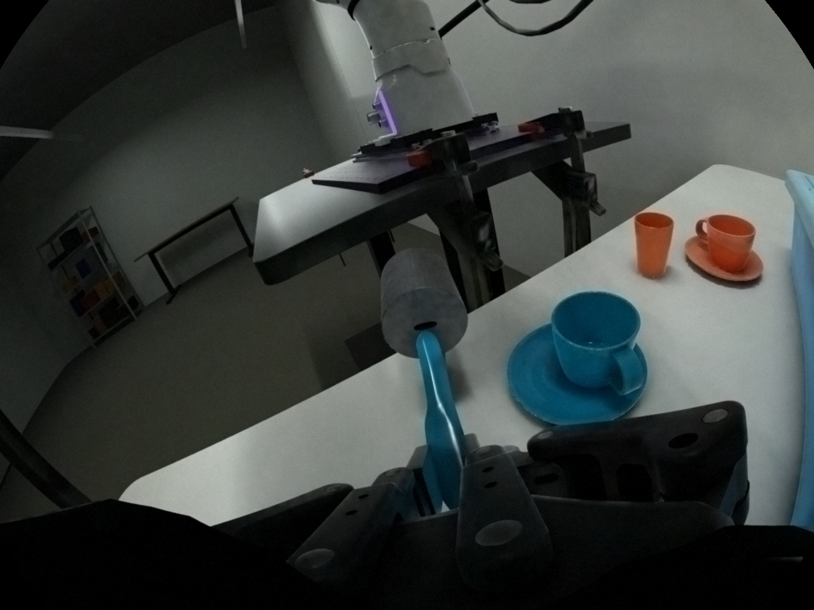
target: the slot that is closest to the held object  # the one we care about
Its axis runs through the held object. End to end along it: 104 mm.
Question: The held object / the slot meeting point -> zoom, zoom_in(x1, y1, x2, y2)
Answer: zoom_in(390, 290, 500, 400)
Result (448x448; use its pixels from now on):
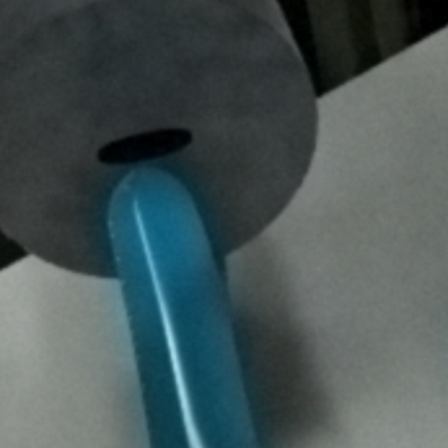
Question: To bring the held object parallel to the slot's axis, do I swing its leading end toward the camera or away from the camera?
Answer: Away
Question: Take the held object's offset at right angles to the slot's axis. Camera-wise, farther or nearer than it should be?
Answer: Farther
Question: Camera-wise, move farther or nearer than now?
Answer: Nearer
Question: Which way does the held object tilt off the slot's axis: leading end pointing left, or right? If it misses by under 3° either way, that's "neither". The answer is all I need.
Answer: neither
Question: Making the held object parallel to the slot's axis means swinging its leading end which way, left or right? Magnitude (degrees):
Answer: Right, 1°
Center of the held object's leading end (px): (141, 171)
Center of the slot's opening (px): (144, 146)
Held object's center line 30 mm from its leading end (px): (182, 354)
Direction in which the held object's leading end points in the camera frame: [-0.13, -0.67, 0.73]
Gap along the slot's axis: 3 mm
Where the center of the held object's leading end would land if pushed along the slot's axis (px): (138, 159)
